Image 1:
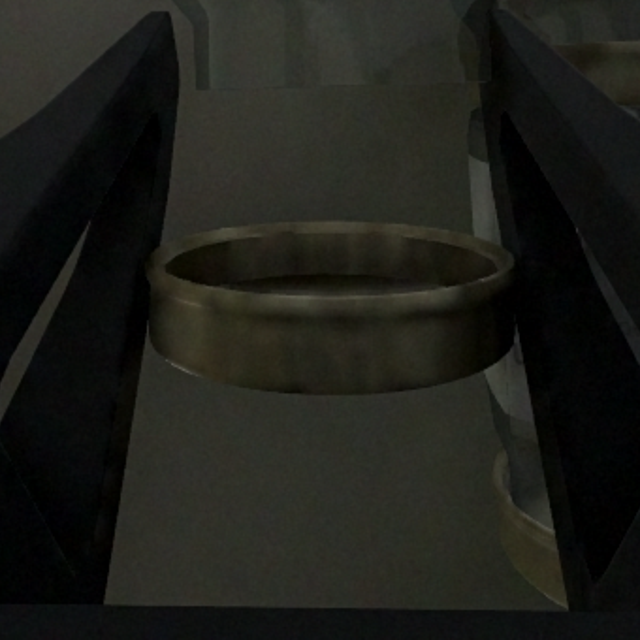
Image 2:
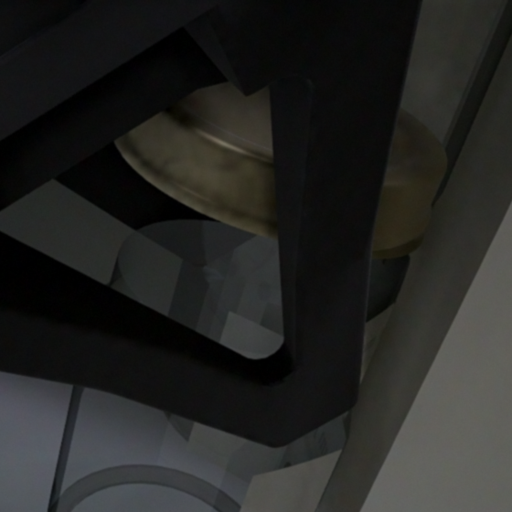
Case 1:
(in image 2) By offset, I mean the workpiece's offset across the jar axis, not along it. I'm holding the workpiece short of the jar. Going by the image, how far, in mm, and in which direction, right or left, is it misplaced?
1.1 mm, left
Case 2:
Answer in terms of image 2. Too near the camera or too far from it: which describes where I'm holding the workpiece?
Too near the camera.
